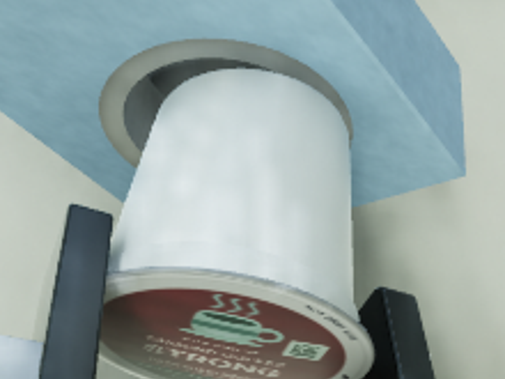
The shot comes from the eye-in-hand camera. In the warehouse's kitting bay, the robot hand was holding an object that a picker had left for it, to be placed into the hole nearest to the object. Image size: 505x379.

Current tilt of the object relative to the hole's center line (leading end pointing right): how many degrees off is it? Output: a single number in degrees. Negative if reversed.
1.0

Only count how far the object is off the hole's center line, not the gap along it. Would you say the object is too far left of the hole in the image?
No

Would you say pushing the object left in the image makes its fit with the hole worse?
No

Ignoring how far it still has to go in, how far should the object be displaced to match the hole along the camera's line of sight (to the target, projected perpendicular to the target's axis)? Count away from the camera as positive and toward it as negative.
+2.8 mm

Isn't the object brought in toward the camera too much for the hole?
Yes
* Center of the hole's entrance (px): (223, 129)
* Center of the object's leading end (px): (253, 129)
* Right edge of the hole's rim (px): (326, 146)
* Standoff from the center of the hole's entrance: 1.2 mm
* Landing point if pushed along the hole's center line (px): (254, 124)
